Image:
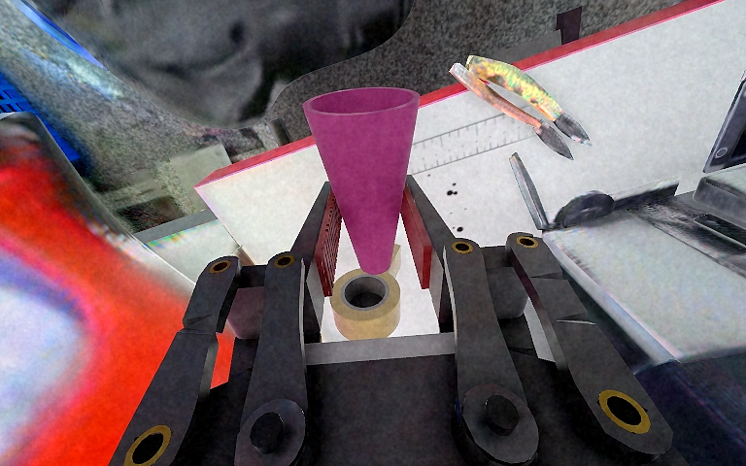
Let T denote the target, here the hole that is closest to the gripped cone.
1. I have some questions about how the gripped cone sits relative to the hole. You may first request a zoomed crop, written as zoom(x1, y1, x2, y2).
zoom(280, 100, 510, 330)
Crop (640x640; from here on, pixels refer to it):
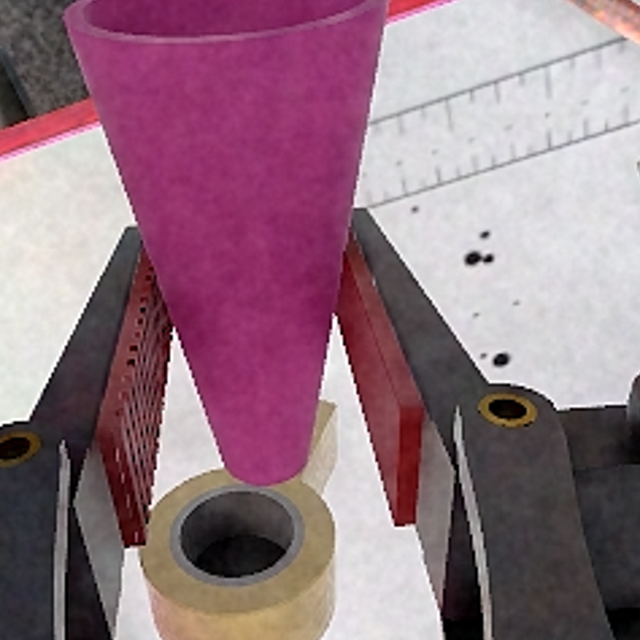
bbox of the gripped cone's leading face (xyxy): [220, 422, 310, 486]
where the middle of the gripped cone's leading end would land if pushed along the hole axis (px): (271, 529)

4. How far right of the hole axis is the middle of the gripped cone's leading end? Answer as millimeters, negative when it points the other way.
9.3

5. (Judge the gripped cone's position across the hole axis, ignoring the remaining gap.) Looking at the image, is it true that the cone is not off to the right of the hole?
No
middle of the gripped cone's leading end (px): (265, 452)

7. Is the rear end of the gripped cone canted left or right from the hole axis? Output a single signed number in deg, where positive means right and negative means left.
-0.9

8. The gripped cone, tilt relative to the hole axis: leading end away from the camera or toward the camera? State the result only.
away

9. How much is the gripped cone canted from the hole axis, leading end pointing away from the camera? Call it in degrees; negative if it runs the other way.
4.7
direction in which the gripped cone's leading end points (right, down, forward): [0.07, 0.77, 0.63]
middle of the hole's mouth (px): (236, 531)
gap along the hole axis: 26.8 mm
